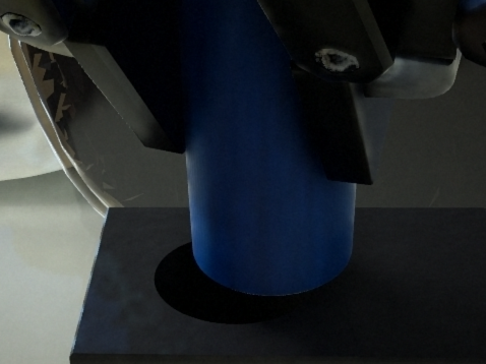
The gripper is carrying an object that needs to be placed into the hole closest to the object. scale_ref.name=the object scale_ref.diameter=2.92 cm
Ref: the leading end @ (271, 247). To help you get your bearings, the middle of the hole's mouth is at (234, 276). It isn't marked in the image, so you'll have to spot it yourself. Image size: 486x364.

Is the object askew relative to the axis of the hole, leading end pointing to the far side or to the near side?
far side
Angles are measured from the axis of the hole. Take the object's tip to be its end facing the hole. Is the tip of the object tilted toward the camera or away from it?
away
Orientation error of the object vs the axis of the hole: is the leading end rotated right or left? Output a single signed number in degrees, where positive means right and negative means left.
+2
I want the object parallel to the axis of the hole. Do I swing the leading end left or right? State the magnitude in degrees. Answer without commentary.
left, 2°
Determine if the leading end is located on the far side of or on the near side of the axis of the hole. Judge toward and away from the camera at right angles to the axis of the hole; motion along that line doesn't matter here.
near side
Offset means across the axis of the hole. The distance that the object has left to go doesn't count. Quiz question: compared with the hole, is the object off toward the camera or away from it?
Toward it
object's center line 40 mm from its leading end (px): (271, 39)
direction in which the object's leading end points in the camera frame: [0.07, 0.78, 0.62]
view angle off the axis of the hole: 57°
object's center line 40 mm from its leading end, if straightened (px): (278, 33)
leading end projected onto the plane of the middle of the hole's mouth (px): (270, 282)
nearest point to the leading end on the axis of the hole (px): (234, 241)
